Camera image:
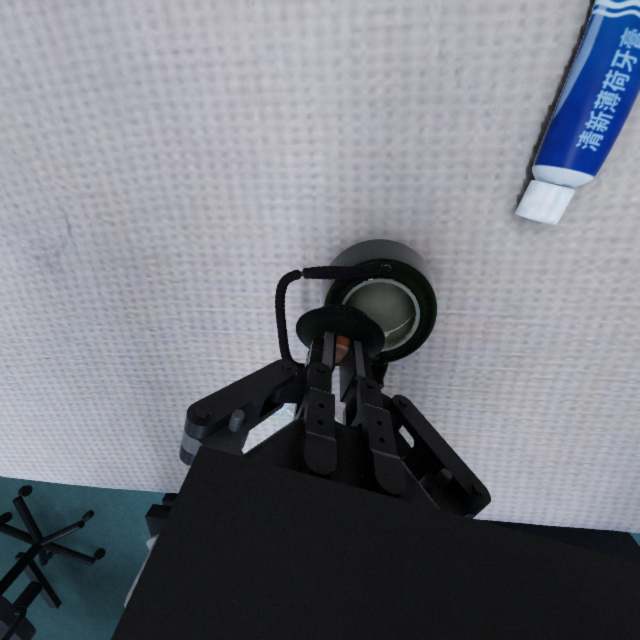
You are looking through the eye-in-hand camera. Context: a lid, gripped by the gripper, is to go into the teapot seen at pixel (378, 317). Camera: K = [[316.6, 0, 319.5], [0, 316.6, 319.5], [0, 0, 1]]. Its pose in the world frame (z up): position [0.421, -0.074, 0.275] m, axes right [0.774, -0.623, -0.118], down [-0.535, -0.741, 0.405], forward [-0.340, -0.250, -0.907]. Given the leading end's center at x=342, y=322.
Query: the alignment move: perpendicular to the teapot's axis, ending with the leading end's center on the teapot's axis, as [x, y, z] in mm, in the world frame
[19.4, -17.8, 0.0]

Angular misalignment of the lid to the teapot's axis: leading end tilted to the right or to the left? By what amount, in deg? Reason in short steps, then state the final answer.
Leading end at x=342, y=322
20 mm back along its center line: x=337, y=346
If it were straight, that would be at x=340, y=335
The difference has a component of 3.8 px to the left
At about 1.53 px/mm, that's 3.8 / 1.53 = 2.5 mm
Its rear end leans asin(2.5 / 20) = 7° that way, so its leading end points to the right
=> right, 7 degrees

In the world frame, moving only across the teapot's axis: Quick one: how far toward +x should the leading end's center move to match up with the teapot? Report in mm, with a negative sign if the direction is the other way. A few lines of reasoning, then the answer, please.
Move to the right ≈ 26.1 mm, along [0.81, -0.58, 0.00]
Move further from the camera ≈ 3.2 mm, along [-0.58, -0.81, 0.00]
x: 26.1 × 0.81 + 3.2 × -0.58 = 19.3 mm
=> +19.3

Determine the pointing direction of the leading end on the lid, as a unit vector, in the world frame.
[0.39, 0.33, -0.86]

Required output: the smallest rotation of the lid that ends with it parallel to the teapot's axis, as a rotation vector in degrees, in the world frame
[-20, 23, 0]

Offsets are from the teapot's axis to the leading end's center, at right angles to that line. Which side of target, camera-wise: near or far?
Near.

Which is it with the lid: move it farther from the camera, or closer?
Move it farther from the camera, 3.2 mm.

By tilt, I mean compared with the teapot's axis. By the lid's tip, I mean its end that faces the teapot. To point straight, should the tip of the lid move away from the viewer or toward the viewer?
away

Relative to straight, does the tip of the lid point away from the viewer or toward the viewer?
toward

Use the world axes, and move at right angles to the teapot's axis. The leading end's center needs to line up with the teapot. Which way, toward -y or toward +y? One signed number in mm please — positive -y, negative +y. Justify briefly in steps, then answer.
Move to the right ≈ 26.1 mm, along [0.81, -0.58, 0.00]
Move further from the camera ≈ 3.2 mm, along [-0.58, -0.81, 0.00]
y: 26.1 × -0.58 + 3.2 × -0.81 = -17.7 mm
=> +17.7

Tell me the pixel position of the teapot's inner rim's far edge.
x=378, y=349

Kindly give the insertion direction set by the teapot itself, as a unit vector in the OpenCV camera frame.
[0.12, -0.41, 0.91]

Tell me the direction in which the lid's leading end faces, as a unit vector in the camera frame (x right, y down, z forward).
[0.20, -0.80, 0.57]

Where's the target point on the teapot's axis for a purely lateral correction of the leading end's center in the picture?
x=380, y=326

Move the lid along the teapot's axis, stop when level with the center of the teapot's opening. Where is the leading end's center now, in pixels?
x=343, y=313
